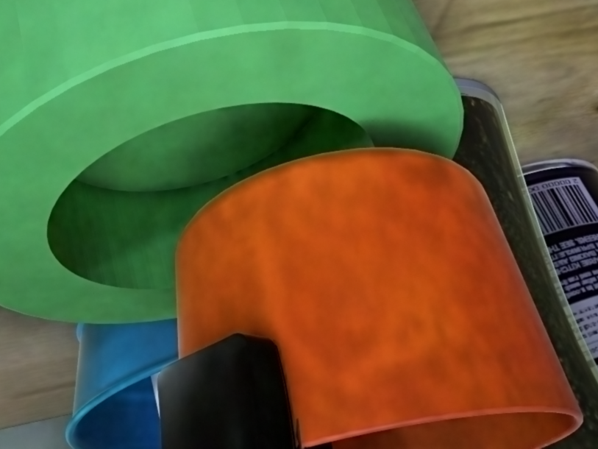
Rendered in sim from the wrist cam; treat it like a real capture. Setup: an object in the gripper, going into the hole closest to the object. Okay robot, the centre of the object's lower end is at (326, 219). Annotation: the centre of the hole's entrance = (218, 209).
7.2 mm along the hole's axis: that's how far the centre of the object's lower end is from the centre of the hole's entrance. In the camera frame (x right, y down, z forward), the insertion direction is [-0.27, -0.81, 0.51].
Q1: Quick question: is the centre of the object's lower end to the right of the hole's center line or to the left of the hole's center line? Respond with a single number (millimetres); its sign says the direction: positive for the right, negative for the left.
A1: 21.1
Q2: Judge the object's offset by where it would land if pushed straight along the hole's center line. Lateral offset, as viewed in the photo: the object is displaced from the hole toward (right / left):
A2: Right
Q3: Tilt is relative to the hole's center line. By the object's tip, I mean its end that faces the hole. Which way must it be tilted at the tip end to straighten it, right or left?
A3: left
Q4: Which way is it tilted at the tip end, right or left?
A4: right
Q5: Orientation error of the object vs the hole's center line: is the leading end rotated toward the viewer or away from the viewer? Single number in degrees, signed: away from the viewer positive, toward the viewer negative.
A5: -1
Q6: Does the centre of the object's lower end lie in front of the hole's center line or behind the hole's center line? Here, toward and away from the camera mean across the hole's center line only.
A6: Behind
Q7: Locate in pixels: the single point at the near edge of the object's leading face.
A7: (311, 148)
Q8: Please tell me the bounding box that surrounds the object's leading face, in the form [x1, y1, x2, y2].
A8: [182, 141, 469, 278]
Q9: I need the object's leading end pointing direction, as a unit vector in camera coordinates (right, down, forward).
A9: [-0.16, -0.86, 0.49]
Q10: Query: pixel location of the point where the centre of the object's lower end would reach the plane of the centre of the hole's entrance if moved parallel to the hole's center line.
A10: (315, 191)
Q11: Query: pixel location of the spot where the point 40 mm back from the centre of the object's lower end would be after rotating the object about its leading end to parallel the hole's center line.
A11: (393, 400)
